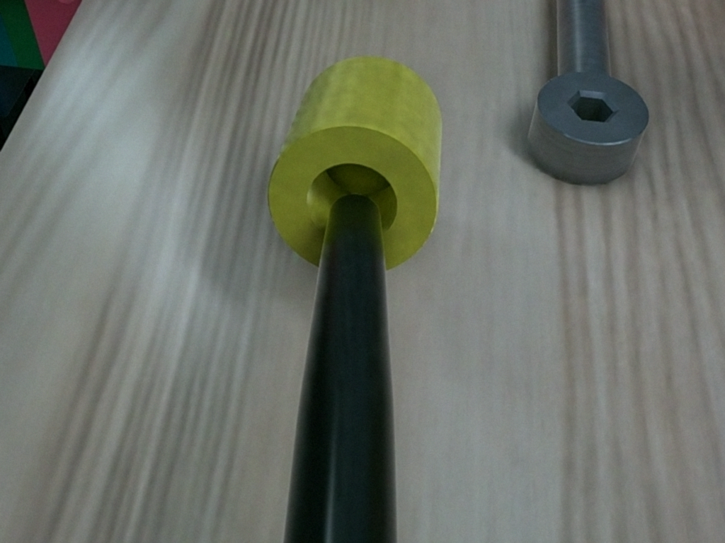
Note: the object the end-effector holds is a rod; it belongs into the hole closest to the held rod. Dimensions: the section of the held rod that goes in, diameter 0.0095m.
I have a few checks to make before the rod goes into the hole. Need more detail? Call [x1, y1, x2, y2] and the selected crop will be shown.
[220, 120, 480, 380]
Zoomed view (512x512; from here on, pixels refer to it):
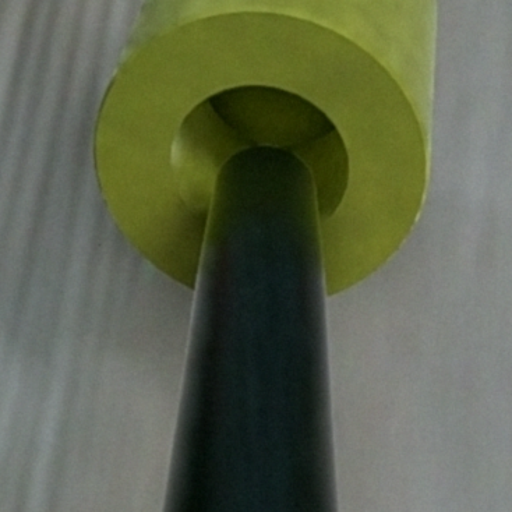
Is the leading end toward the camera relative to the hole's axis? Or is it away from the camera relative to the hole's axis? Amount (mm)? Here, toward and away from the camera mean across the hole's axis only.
0.5 mm away
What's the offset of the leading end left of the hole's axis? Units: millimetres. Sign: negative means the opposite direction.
-0.6
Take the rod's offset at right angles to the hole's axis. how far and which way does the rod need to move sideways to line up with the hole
0.6 mm left
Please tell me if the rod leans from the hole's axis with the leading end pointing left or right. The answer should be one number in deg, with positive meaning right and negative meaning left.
-5
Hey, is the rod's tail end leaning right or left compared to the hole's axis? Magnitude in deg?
5 degrees right
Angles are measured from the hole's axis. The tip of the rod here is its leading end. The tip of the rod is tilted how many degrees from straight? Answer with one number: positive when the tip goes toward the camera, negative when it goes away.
+3°
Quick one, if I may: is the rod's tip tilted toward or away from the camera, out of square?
Toward
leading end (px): (265, 175)
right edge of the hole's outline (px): (347, 186)
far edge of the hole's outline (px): (243, 241)
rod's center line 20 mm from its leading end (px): (258, 328)
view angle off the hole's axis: 29 degrees
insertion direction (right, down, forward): [0.10, -0.54, 0.84]
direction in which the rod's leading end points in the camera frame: [0.02, -0.59, 0.81]
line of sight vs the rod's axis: 32 degrees
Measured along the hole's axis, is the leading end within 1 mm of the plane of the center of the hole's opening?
yes
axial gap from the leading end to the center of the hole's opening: 0.4 mm
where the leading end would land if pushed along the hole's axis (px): (265, 173)
